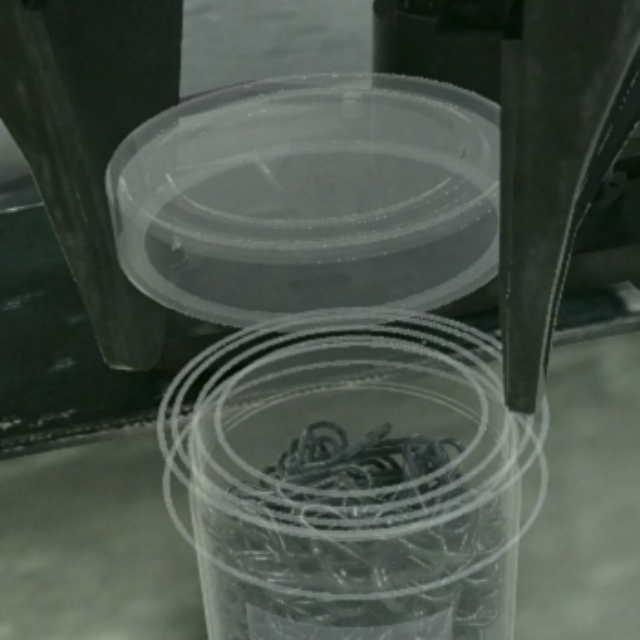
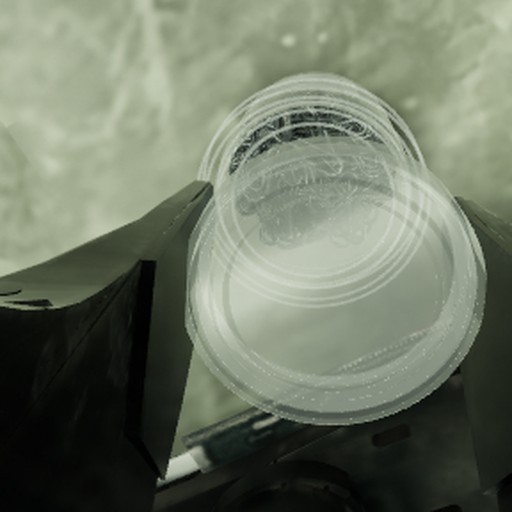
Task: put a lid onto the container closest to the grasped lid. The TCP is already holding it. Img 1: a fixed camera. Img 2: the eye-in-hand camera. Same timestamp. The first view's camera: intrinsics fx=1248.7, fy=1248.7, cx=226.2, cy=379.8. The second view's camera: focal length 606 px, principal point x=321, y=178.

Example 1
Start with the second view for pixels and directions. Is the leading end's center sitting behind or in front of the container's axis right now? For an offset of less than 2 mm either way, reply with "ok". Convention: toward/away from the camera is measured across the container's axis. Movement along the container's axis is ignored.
Behind

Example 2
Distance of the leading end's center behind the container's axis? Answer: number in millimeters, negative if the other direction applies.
4.9

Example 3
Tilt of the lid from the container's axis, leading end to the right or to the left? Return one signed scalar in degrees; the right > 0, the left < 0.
0

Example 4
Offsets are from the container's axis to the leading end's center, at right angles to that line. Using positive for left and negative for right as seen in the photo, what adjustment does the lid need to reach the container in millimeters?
+4.3 mm

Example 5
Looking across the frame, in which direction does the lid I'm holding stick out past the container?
To the right.

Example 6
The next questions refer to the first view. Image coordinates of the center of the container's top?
x=349, y=405

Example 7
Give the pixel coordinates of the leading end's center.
x=318, y=226

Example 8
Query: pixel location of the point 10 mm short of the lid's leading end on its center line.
x=314, y=162

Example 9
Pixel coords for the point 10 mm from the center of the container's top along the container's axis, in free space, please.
x=346, y=350

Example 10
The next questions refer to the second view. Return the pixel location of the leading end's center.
x=332, y=271

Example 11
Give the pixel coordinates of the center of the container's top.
x=313, y=204

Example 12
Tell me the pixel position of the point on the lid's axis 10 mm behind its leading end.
x=333, y=294

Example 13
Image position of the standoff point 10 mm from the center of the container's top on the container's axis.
x=312, y=218

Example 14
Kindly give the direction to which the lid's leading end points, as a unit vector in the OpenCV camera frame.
[0.00, -0.30, 0.95]

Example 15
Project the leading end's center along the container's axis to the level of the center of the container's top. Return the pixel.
x=330, y=222

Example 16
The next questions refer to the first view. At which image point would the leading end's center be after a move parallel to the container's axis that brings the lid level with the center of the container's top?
x=327, y=385

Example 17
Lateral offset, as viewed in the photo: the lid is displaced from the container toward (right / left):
Left

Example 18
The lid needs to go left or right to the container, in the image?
Right
